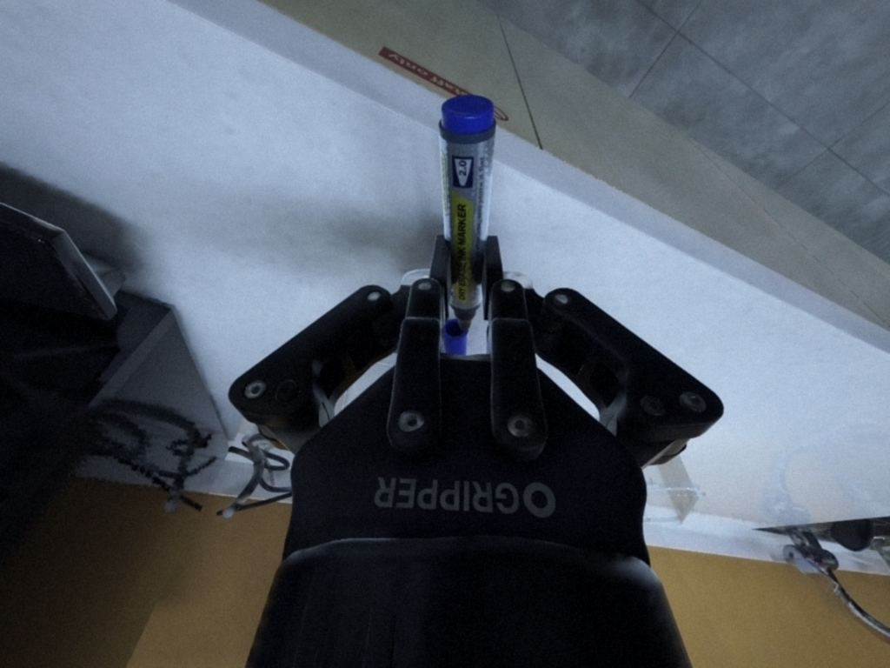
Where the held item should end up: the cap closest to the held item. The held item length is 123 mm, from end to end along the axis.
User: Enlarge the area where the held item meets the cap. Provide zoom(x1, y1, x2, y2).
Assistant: zoom(400, 280, 500, 380)
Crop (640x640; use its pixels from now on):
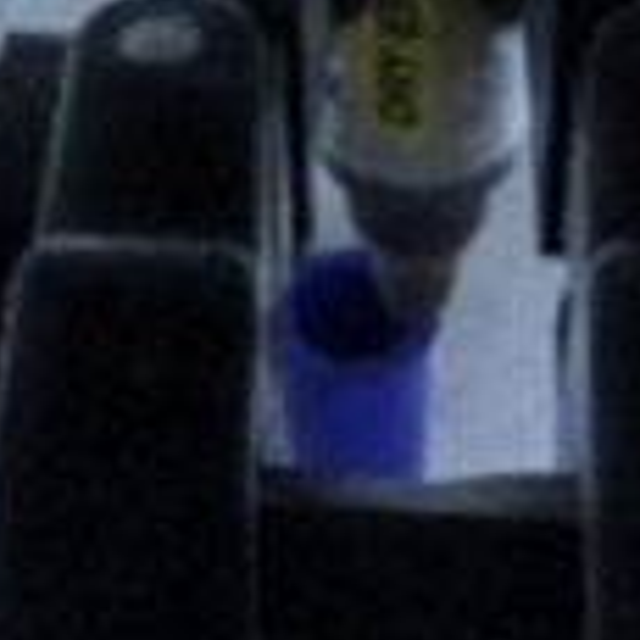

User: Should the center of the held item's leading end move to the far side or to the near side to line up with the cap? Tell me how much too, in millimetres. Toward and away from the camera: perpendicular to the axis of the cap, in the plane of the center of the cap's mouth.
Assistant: 11 mm to the far side

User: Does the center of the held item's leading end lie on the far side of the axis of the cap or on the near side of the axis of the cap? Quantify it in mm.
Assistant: 11 mm to the near side

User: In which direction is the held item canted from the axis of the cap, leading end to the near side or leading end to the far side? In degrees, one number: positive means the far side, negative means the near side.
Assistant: 4
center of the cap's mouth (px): x=353, y=312
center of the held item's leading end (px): x=415, y=334
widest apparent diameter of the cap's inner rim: 129 px
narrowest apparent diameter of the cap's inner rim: 98 px
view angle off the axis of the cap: 39°
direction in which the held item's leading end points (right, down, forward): [0.04, 0.57, 0.82]

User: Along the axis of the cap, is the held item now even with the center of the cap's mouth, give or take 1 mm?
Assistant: no
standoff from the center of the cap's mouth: 10 mm
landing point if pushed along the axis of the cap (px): x=414, y=397
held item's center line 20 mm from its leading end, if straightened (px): x=418, y=196
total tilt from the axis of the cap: 4°
